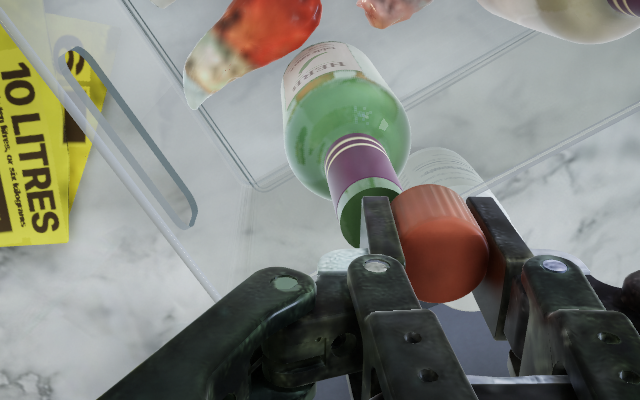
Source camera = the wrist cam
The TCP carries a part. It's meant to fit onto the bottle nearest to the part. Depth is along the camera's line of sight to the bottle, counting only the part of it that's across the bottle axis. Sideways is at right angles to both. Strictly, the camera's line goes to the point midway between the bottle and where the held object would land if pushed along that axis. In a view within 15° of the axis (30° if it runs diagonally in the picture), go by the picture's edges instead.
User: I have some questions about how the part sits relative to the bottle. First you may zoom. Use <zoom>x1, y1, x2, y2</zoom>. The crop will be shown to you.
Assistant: <zoom>310, 110, 540, 340</zoom>
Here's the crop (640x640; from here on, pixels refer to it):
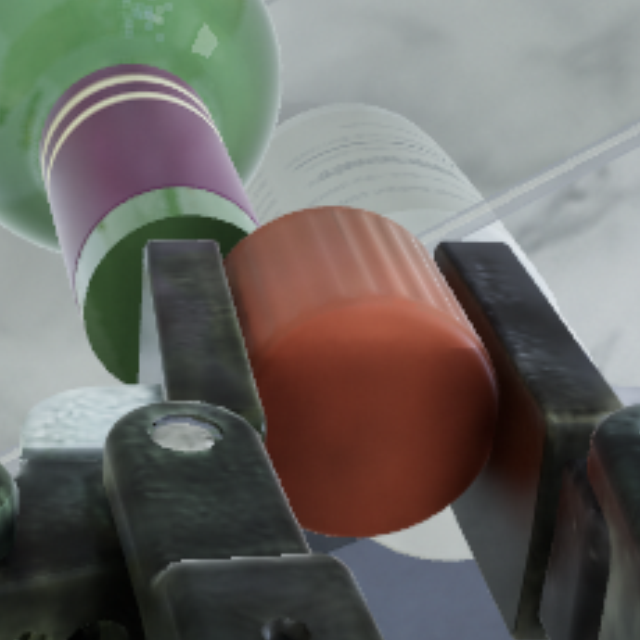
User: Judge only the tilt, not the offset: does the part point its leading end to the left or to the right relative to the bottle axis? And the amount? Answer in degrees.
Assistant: right, 3°
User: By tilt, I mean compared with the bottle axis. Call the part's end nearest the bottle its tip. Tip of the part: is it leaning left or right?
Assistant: Right.
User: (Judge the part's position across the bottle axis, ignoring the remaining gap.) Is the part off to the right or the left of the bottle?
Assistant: It's off to the right.
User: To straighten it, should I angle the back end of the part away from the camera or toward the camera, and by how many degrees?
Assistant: Away from the camera, 2 degrees
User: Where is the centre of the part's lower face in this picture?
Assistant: (323, 319)
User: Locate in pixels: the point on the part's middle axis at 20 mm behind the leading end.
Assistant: (362, 416)
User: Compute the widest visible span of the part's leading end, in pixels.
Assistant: 248 px
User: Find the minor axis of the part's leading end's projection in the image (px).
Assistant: 220 px
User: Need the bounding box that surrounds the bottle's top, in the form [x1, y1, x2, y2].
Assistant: [82, 215, 283, 398]
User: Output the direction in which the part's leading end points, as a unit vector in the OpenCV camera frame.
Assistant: [-0.01, -0.39, 0.92]
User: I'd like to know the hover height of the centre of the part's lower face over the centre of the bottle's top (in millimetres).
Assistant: 8 mm
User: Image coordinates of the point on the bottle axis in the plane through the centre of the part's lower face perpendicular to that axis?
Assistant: (196, 344)
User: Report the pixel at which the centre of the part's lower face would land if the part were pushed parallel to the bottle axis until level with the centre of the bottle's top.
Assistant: (305, 284)
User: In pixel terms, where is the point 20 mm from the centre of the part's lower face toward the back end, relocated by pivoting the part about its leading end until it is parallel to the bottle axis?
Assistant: (374, 418)
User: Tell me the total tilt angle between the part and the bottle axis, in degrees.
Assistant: 3°
